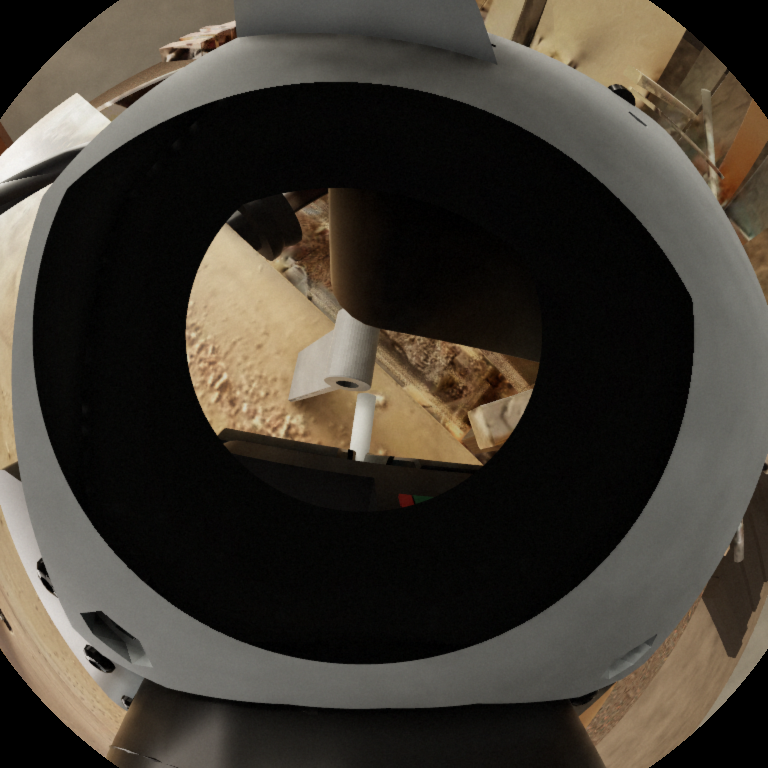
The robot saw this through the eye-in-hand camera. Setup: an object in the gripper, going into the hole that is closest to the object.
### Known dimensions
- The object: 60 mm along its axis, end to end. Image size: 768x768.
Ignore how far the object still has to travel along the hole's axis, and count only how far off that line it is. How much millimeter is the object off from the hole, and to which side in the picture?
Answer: 9 mm to the right

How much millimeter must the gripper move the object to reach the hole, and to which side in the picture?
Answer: 9 mm to the left

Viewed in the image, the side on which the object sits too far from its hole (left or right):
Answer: Right

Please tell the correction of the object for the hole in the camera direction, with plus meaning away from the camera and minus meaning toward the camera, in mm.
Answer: -4 mm

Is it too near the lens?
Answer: No
